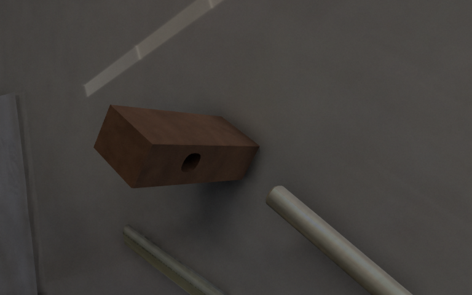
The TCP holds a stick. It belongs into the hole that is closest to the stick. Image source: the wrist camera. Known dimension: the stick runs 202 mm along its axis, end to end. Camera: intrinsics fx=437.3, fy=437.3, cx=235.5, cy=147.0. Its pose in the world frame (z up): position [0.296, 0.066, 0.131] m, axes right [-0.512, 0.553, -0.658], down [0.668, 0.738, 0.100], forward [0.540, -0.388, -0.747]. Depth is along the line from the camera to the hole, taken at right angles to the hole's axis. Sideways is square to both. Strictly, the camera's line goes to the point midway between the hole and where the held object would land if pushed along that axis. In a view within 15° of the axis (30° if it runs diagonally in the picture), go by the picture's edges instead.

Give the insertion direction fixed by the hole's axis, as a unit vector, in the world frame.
[0.26, -0.97, 0.00]
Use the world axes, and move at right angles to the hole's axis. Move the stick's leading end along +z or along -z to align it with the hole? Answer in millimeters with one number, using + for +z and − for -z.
5
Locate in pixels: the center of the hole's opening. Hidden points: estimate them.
[191, 162]
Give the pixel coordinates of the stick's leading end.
[272, 193]
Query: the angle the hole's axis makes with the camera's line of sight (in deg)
56°
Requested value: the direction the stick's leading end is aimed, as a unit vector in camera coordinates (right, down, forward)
[-0.66, -0.53, 0.53]
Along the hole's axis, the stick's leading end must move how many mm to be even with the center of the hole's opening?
29 mm
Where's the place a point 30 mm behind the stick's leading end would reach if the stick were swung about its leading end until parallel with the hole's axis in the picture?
[356, 262]
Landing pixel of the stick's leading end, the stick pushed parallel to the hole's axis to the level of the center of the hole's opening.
[209, 140]
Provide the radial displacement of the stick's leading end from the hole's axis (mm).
9 mm
